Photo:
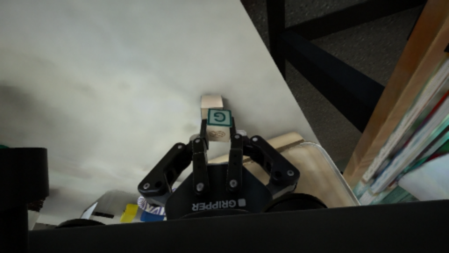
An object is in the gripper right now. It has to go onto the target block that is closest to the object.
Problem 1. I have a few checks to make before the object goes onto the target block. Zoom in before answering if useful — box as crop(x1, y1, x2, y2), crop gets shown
crop(170, 70, 270, 170)
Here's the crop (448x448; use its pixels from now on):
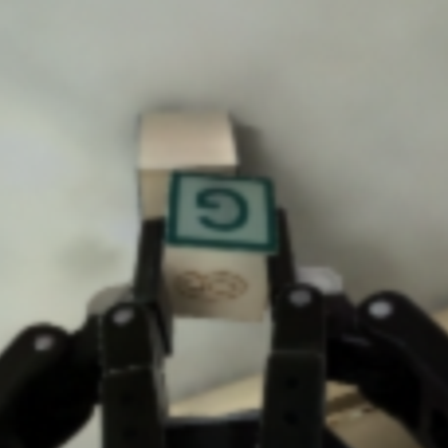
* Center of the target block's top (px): (188, 206)
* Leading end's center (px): (217, 211)
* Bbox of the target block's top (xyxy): [135, 165, 239, 245]
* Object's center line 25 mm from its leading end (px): (216, 273)
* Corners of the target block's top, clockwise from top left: (135, 167), (239, 165), (236, 241), (141, 245)
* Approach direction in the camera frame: [-0.10, -0.69, 0.72]
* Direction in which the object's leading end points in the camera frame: [-0.02, -0.72, 0.69]
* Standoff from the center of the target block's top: 3.0 mm
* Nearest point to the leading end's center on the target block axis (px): (188, 213)
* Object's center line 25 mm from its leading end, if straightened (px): (223, 269)
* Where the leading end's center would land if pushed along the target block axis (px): (216, 204)
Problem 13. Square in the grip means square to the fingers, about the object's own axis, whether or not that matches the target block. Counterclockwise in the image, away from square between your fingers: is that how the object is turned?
No
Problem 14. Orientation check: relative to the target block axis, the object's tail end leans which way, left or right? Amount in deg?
Left, 5 degrees
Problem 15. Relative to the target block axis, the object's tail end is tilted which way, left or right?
Left
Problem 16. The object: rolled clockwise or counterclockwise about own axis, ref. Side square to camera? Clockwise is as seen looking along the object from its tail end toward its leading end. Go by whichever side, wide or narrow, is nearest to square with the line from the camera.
Clockwise
